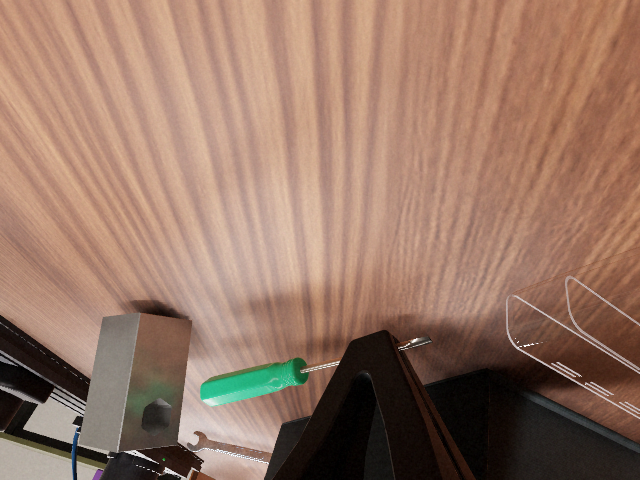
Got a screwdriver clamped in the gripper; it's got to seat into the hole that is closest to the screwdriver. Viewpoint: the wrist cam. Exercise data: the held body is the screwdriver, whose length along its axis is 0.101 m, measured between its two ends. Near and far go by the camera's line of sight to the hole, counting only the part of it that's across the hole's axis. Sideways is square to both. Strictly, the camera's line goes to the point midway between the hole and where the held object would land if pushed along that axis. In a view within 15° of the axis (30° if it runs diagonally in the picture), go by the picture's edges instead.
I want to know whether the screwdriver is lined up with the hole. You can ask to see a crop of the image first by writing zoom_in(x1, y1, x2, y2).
zoom_in(120, 290, 310, 480)
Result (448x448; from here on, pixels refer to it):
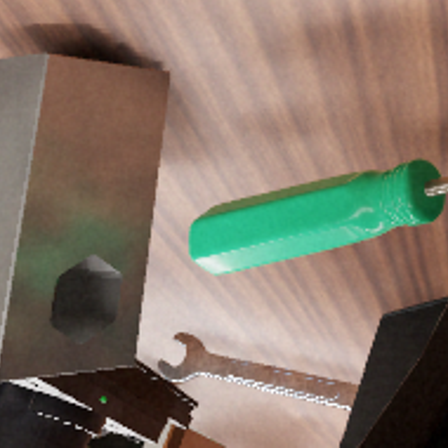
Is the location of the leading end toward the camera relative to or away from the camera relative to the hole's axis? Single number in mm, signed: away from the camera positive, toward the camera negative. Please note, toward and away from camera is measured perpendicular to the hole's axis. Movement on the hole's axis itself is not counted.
11.7
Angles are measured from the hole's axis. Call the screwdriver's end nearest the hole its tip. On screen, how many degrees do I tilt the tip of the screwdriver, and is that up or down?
10°, up
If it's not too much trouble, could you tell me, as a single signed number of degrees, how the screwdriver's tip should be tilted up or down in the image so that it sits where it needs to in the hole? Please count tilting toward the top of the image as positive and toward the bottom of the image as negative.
+10°
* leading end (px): [205, 242]
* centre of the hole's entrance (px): [87, 298]
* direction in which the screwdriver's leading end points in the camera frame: [-0.79, 0.34, 0.51]
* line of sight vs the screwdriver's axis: 39°
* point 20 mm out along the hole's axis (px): [161, 307]
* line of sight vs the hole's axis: 35°
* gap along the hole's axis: 14.0 mm
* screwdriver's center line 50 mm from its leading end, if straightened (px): [428, 255]
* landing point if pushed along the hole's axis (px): [156, 239]
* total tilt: 11°
